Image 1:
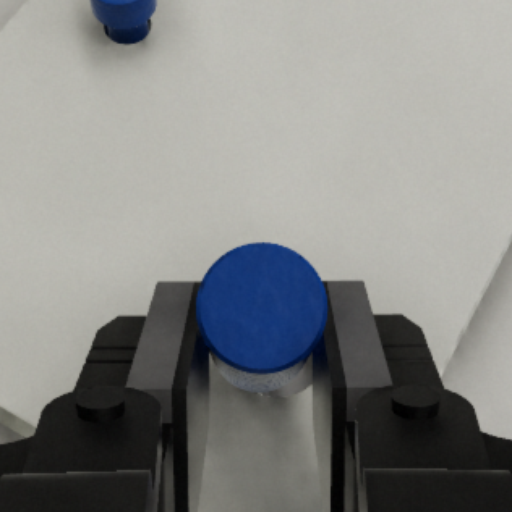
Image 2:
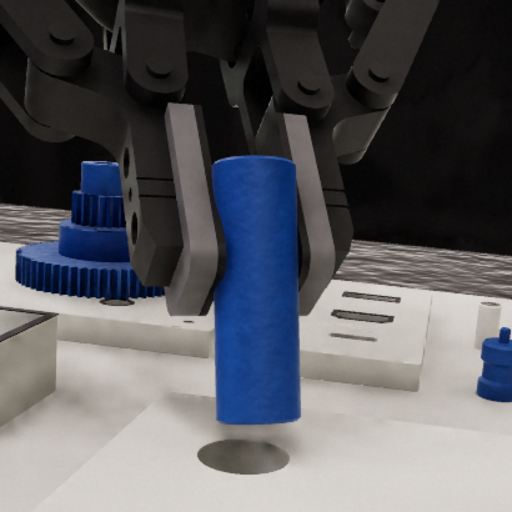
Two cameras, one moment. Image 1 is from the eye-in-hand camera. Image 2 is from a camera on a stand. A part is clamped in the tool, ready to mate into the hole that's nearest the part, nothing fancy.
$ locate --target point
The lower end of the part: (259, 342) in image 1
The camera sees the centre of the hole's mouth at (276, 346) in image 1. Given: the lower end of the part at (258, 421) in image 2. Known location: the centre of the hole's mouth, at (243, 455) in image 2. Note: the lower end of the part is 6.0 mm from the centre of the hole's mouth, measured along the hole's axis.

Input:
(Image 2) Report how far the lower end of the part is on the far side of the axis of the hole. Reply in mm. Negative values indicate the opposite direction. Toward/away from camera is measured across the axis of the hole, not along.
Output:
2.3
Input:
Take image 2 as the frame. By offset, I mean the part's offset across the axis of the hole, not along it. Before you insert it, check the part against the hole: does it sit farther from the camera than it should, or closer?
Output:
Farther
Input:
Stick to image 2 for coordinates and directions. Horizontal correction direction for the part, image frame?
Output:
left
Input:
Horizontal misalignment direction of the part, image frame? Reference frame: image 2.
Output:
right
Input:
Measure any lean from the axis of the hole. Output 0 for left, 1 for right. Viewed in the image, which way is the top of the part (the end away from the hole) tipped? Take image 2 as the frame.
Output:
0
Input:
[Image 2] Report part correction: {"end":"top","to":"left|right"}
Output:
{"end":"top","to":"right"}
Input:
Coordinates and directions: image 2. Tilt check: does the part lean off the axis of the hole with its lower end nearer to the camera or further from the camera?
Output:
nearer
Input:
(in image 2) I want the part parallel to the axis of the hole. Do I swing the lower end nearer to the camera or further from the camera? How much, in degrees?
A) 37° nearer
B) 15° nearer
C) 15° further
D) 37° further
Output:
C
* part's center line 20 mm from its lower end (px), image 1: (260, 330)
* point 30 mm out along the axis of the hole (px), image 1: (279, 272)
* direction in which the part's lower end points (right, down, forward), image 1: [-0.03, 0.25, 0.97]
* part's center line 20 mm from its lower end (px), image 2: (256, 314)
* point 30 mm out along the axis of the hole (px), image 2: (255, 297)
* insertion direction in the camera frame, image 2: [-0.09, 0.98, 0.20]
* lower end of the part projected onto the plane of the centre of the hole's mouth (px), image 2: (256, 451)
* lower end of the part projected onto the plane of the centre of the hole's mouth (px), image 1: (259, 355)
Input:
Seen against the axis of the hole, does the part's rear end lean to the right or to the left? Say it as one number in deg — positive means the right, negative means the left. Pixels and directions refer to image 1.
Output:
1
